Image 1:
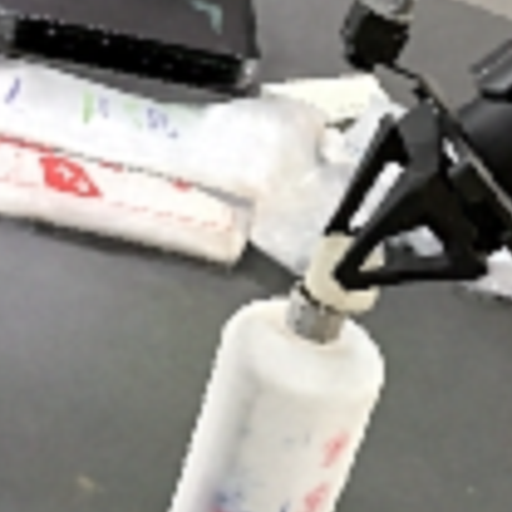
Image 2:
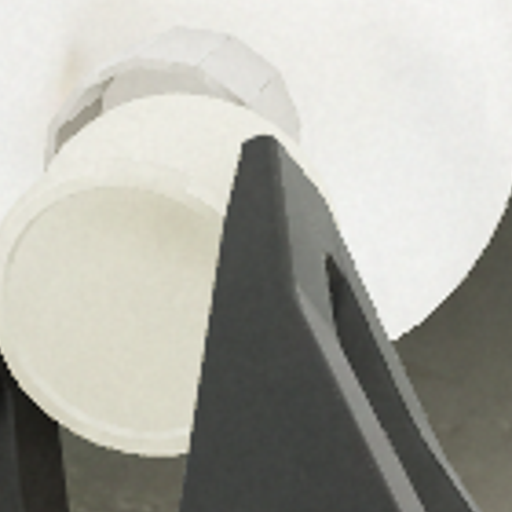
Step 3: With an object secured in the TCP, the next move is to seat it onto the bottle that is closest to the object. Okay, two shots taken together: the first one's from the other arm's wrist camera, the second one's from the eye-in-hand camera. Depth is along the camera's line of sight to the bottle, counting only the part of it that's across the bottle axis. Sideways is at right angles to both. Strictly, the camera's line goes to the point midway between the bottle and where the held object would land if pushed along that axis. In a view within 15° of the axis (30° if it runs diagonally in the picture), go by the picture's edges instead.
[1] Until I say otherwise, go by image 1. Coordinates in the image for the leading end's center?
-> (339, 291)

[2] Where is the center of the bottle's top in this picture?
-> (322, 295)

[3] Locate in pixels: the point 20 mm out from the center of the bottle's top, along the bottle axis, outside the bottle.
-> (332, 265)

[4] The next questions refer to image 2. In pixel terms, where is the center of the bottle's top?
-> (156, 174)

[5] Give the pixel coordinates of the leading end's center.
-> (190, 238)

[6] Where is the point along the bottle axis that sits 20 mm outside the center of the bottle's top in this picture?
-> (111, 222)

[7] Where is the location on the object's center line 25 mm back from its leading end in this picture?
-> (131, 315)

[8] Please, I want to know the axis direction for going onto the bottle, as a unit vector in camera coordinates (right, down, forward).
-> [0.27, -0.22, 0.94]

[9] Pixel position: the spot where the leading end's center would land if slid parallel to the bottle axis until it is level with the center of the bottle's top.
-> (197, 228)

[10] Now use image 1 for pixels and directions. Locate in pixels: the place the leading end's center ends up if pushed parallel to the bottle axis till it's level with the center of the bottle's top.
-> (337, 297)

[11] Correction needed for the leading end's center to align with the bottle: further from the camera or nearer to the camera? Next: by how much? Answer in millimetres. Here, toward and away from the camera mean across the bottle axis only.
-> nearer, 4.4 mm

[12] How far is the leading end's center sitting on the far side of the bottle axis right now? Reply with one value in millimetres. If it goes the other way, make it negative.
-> 4.4

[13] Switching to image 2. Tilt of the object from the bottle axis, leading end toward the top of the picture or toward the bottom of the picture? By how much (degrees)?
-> up, 1 degree

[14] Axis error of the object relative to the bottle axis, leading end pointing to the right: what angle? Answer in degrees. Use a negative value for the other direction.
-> 1

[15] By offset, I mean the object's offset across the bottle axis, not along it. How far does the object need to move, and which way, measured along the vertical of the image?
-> 7.1 mm toward the top

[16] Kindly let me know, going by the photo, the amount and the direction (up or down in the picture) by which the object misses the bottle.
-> Down, 7.1 mm
